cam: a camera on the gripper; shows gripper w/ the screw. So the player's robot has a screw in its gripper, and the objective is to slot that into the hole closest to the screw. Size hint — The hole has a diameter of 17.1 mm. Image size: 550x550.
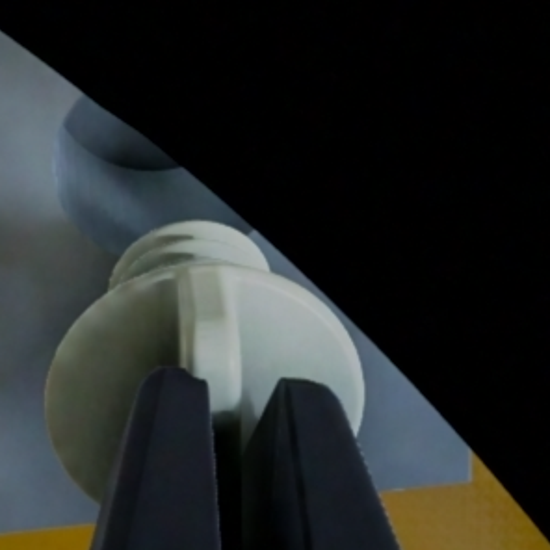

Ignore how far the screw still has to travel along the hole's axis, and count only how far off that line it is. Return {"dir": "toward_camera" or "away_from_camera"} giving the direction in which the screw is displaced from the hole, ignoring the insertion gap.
{"dir": "away_from_camera"}
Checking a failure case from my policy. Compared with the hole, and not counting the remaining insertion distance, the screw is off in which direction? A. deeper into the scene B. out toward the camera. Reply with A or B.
A
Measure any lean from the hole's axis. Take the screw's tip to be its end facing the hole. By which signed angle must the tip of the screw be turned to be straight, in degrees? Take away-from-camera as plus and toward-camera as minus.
-3°
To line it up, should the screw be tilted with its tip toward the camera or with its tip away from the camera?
Tilt it 3° with its tip toward the camera.
